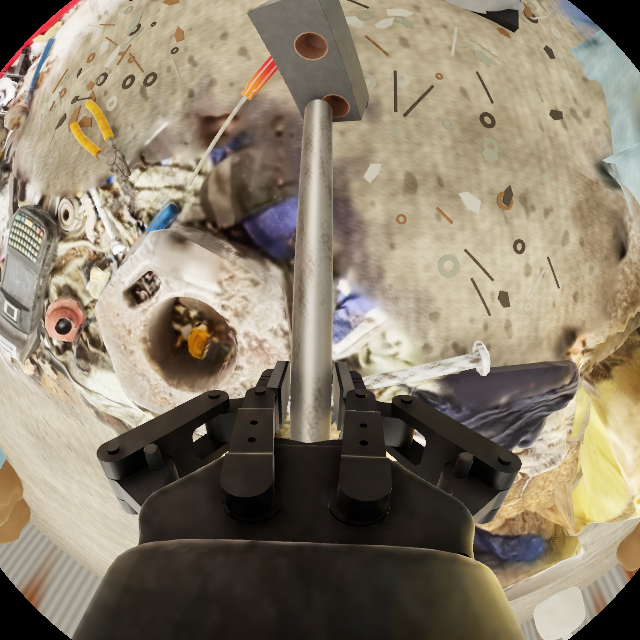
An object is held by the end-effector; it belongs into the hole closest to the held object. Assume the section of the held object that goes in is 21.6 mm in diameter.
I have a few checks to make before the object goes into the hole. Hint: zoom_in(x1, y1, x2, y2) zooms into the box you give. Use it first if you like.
zoom_in(270, 50, 390, 170)
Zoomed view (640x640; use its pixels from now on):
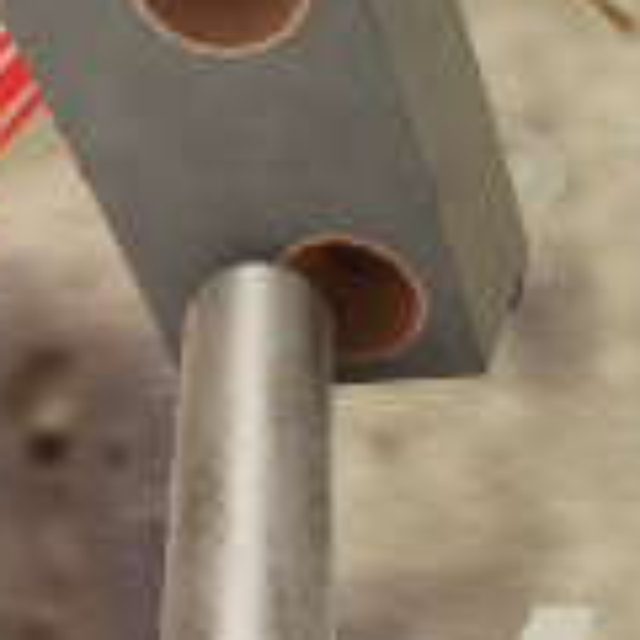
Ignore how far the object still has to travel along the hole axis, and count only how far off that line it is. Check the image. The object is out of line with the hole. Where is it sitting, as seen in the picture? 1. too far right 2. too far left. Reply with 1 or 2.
2
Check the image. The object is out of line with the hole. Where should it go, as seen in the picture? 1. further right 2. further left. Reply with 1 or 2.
1
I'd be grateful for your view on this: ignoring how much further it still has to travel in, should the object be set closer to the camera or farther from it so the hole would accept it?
closer
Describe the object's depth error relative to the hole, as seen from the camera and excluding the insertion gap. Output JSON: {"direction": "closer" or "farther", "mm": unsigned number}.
{"direction": "farther", "mm": 5}
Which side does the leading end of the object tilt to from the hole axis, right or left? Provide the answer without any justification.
Left
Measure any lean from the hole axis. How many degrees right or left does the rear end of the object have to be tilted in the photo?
14° left.
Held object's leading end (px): (259, 312)
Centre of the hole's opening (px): (345, 299)
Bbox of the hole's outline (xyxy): [273, 240, 420, 356]
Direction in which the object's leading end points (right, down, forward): [0.02, -0.99, 0.17]
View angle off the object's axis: 37°
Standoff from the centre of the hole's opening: 0.006 m
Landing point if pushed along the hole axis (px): (268, 294)
